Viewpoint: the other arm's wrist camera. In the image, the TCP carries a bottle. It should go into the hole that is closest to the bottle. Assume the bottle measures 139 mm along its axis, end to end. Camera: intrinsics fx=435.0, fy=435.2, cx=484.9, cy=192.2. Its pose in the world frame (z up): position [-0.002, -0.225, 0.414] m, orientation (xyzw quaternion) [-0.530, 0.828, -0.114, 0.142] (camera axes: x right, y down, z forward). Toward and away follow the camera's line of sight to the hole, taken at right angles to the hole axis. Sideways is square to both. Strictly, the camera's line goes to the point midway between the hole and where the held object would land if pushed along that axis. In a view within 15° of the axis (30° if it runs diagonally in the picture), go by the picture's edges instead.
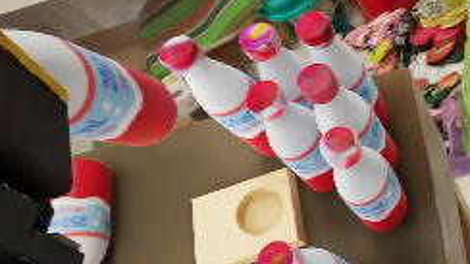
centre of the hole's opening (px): (259, 210)
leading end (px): (141, 110)
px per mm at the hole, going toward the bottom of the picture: 1.1
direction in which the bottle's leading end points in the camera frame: [-0.19, -0.02, 0.98]
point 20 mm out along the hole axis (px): (245, 204)
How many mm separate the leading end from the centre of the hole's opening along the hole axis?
Unclear from this far: about 137 to 184 mm. A closer look would help.
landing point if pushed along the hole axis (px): (268, 187)
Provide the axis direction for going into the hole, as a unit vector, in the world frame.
[0.00, 0.00, -1.00]
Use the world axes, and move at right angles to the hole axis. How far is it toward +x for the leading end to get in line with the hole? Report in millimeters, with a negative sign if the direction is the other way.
-18.9
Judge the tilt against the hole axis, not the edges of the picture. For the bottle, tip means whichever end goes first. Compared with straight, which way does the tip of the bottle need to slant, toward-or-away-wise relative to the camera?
Toward the camera
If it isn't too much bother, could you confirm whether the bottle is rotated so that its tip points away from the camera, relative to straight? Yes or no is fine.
Yes
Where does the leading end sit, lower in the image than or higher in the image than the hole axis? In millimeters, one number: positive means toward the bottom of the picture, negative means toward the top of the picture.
-22.6
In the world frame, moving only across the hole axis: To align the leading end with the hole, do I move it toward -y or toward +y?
+y
